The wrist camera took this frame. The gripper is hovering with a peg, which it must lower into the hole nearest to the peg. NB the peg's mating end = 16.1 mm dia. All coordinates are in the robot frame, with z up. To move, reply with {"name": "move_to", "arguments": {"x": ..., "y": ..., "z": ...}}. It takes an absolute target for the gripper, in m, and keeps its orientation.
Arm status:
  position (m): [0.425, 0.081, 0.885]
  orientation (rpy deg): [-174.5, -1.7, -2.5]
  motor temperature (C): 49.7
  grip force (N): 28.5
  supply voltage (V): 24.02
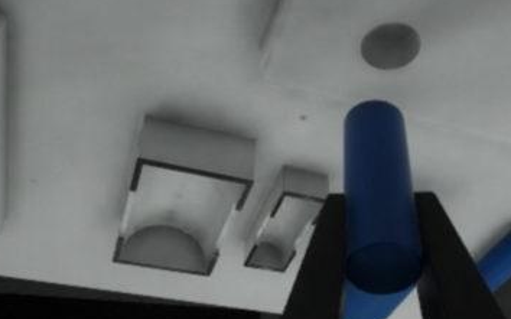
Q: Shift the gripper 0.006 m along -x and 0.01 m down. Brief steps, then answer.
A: Now at [0.425, 0.081, 0.885]
Move by [-0.006, 0.000, -0.010]
x: 0.425 - 0.006 = 0.419
y: 0.081 + 0.000 = 0.081
z: 0.885 - 0.010 = 0.875
Answer: {"name": "move_to", "arguments": {"x": 0.419, "y": 0.081, "z": 0.875}}

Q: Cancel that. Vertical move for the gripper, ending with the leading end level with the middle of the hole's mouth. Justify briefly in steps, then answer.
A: Now at [0.425, 0.081, 0.885]
Move by [0.000, 0.000, -0.025]
x: 0.425 + 0.000 = 0.425
y: 0.081 + 0.000 = 0.081
z: 0.885 - 0.025 = 0.860
Answer: {"name": "move_to", "arguments": {"x": 0.425, "y": 0.081, "z": 0.860}}

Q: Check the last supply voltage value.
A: 24.02 V
